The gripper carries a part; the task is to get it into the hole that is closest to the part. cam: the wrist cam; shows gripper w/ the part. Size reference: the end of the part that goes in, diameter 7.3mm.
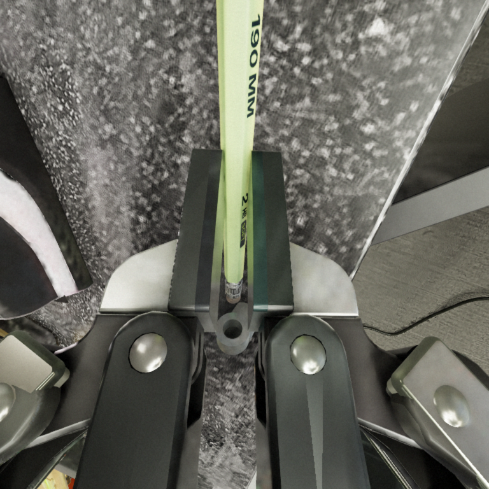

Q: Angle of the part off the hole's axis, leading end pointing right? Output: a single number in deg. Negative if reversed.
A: -1.3
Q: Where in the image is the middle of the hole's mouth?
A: x=232, y=328
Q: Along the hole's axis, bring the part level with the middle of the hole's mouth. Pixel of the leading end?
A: x=233, y=310
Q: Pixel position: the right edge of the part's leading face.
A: x=240, y=297
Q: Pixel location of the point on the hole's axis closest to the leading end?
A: x=232, y=316
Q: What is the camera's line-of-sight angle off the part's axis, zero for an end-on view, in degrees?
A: 26.7
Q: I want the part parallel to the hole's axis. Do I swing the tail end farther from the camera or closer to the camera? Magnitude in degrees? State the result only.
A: 0.9° closer
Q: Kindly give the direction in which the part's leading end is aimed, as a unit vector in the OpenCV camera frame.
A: [-0.04, 0.62, 0.78]
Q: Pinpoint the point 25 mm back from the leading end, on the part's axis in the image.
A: x=233, y=268
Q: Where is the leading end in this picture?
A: x=233, y=297
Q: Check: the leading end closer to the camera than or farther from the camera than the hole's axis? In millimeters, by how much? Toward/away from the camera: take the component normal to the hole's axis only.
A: 9.4 mm farther
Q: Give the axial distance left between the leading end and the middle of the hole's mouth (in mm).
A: 15.5
